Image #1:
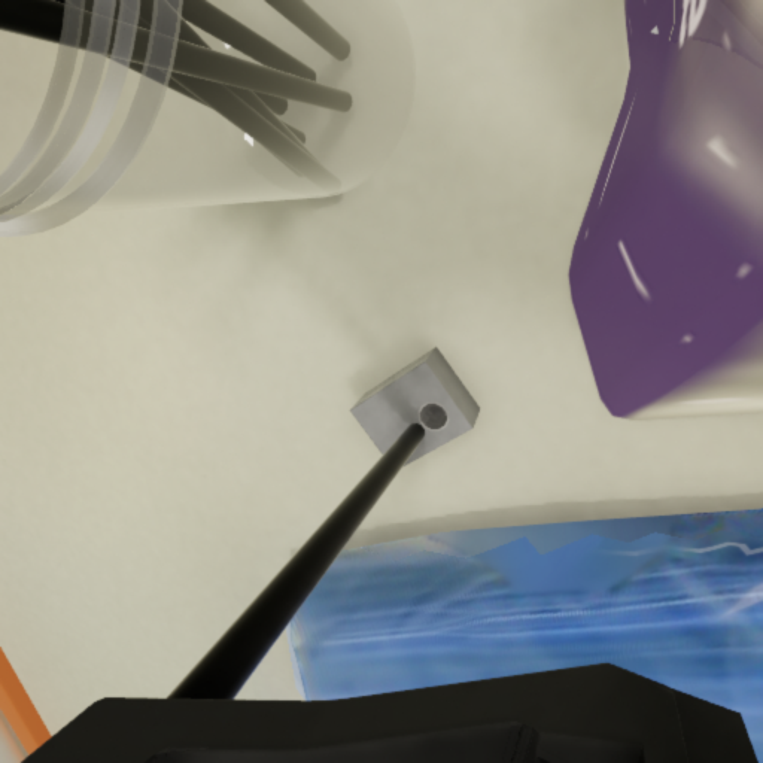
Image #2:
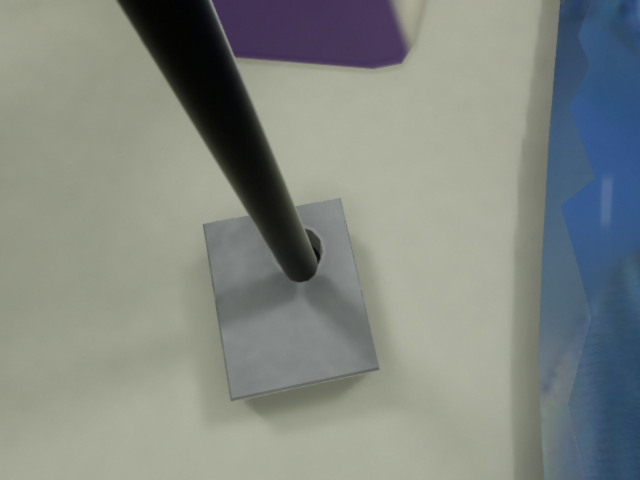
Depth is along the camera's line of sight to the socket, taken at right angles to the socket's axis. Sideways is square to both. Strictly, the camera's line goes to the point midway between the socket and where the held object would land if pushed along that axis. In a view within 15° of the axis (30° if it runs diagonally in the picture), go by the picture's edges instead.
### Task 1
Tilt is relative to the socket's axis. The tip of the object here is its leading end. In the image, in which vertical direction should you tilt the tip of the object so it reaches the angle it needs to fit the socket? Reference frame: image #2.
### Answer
Up
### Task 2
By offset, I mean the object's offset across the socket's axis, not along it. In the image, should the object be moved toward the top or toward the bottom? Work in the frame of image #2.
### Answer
Top
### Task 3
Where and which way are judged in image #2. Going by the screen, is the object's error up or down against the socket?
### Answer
The error is down on the screen.
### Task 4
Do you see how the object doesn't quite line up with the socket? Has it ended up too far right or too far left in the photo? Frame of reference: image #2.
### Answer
It's ended up too far right.
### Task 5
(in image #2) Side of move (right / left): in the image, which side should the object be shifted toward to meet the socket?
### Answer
Left
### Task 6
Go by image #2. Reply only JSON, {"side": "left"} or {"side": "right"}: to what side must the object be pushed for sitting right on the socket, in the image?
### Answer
{"side": "left"}
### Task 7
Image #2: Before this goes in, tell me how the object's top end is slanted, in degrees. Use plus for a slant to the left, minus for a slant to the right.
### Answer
+8°
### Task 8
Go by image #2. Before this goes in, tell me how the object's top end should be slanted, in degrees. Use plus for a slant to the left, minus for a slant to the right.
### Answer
-8°
